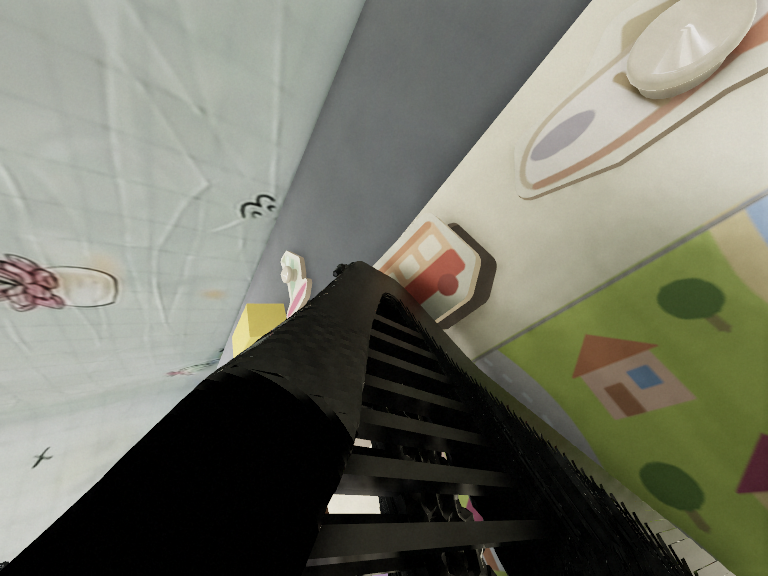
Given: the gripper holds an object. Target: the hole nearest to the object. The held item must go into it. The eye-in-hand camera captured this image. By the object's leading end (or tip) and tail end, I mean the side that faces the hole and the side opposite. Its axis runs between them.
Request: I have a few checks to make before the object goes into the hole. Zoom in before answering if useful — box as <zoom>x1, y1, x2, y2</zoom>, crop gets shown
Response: <zoom>260, 150, 590, 480</zoom>
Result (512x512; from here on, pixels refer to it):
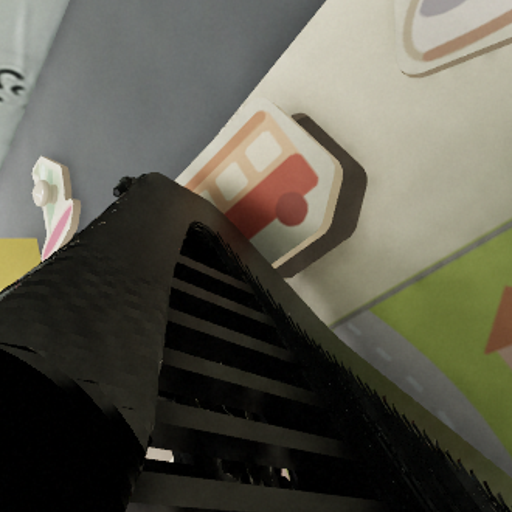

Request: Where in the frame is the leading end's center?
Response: (201, 242)

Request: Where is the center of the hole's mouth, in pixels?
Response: (236, 243)

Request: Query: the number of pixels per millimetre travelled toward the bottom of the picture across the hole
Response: 4.3

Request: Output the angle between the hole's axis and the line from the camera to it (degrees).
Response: 41°

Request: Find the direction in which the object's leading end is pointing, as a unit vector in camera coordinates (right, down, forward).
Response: [0.64, 0.07, 0.76]

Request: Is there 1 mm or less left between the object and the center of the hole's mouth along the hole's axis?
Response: no

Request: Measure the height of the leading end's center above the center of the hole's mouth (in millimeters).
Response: 10.5 mm

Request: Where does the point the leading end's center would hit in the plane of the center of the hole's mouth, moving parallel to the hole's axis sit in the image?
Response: (234, 242)

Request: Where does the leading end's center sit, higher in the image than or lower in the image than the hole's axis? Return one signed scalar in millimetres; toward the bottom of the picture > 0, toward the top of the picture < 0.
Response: -0.2

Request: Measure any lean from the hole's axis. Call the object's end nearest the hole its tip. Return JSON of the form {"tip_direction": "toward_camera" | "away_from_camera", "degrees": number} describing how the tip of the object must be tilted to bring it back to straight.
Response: {"tip_direction": "toward_camera", "degrees": 8}

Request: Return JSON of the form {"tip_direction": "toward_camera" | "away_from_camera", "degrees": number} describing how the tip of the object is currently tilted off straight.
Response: {"tip_direction": "away_from_camera", "degrees": 8}

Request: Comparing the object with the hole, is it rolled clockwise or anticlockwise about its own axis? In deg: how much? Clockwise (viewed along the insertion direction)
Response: anticlockwise, 1°

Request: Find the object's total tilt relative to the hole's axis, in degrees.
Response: 8°
